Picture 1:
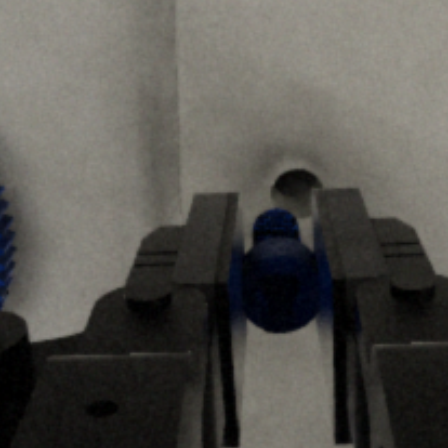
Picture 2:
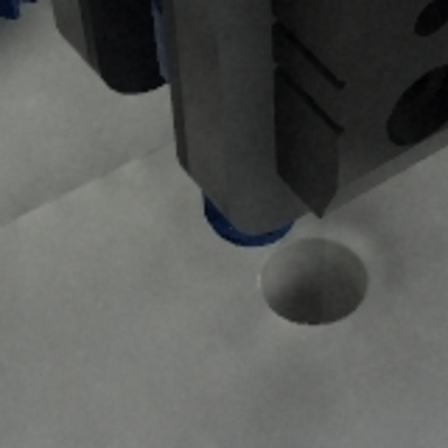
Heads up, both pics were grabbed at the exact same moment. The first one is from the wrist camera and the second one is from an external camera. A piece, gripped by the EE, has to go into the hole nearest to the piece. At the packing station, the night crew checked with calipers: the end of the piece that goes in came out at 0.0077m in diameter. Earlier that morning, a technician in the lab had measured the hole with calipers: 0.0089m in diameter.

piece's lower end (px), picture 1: (275, 230)
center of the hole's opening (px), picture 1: (297, 195)
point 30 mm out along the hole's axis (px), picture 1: (308, 259)
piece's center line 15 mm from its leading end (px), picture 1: (278, 264)
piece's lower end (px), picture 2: (250, 210)
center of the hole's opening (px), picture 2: (313, 279)
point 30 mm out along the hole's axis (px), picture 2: (313, 36)
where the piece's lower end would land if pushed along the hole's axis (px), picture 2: (253, 266)
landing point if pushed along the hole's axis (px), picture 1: (274, 214)
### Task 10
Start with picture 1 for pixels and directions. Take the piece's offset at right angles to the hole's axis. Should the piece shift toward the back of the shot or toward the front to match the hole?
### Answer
Toward the front
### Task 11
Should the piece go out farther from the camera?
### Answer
No
